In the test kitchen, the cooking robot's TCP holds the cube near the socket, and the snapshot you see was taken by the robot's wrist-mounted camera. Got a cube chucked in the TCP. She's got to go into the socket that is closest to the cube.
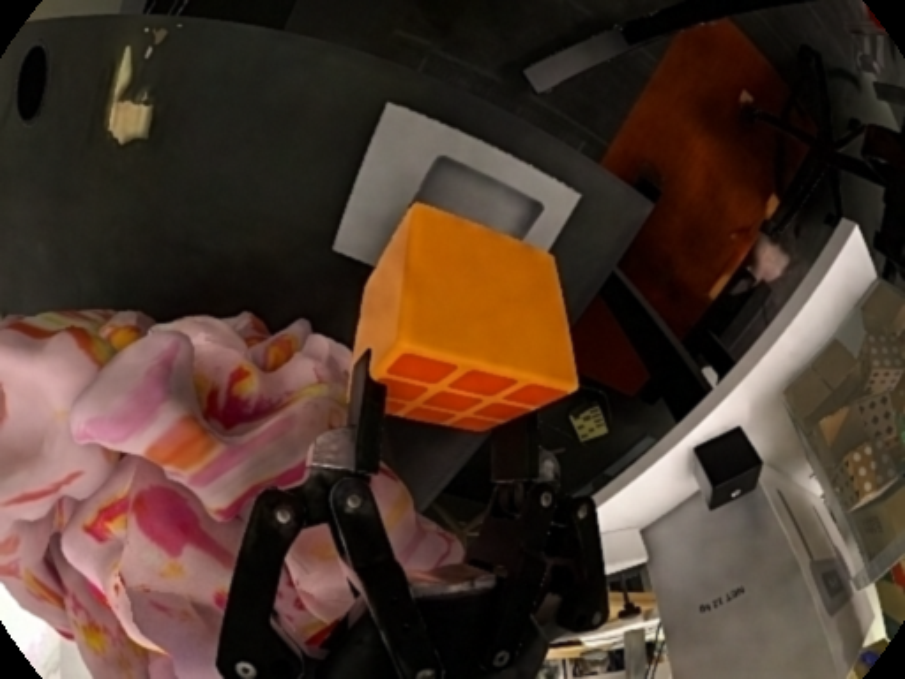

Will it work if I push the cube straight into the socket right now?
Not yet. Swing the cube's tail end 26.1 degrees towards the camera, pivoting on its leading end. Shift the cube 4 mm right and 6 mm towards the camera. Then push it straight in.
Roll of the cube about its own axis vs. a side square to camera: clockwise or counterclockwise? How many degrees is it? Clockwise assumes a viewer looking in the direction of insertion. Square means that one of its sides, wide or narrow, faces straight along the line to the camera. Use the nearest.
21.2 degrees clockwise
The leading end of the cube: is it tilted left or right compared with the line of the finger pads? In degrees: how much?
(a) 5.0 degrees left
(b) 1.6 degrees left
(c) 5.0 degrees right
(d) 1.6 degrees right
c
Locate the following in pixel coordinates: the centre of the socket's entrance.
(464, 226)
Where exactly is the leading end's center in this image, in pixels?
(453, 268)
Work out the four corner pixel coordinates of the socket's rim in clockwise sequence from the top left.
(430, 149), (545, 204), (492, 295), (387, 250)
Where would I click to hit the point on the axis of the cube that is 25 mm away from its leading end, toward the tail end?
(449, 320)
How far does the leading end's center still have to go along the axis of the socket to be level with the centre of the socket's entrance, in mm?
Can't tell exactly at this size: about 34 to 54 mm. A closer look would settle it.
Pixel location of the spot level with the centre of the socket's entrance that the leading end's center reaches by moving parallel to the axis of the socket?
(456, 236)
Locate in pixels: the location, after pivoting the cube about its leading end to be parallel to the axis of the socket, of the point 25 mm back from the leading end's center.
(450, 296)
